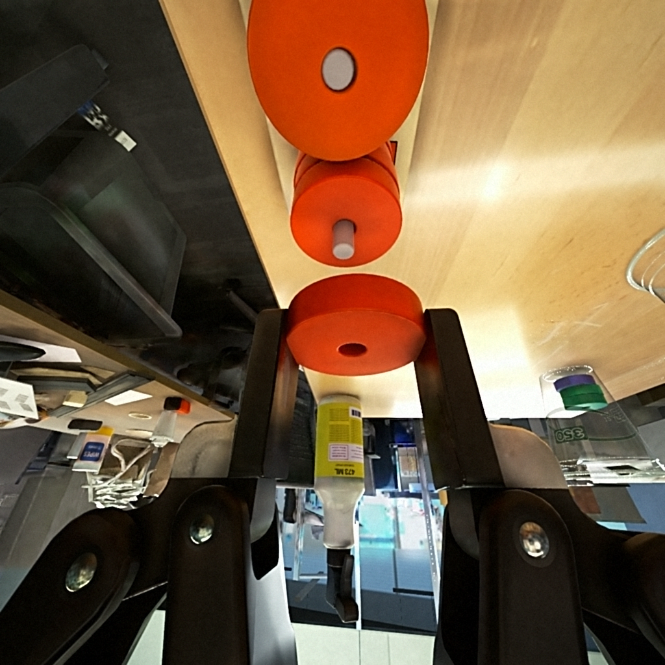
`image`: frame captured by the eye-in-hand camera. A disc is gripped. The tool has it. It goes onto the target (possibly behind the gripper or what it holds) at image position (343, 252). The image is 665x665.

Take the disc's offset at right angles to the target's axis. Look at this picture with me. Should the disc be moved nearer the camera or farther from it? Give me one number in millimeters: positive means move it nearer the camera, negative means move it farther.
+2.2 mm

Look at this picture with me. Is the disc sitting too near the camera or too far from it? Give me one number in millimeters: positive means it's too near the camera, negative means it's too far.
-2.2 mm

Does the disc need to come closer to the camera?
Yes.

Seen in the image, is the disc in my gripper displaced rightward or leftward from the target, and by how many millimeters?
Rightward, 2.8 mm
